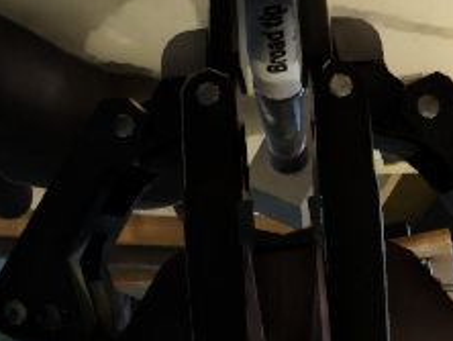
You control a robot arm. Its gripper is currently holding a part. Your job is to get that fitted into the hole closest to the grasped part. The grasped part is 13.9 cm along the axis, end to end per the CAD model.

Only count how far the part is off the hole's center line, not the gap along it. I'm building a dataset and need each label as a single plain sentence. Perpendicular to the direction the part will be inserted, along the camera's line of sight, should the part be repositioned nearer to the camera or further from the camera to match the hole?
It should be repositioned further from the camera.

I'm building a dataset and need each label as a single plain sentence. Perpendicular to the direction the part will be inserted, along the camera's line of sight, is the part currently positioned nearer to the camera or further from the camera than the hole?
It is positioned nearer to the camera.

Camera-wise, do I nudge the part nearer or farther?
farther

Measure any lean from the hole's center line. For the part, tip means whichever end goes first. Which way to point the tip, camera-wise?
Toward the camera.

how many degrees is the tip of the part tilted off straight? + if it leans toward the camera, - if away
-3°

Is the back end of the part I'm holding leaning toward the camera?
Yes.
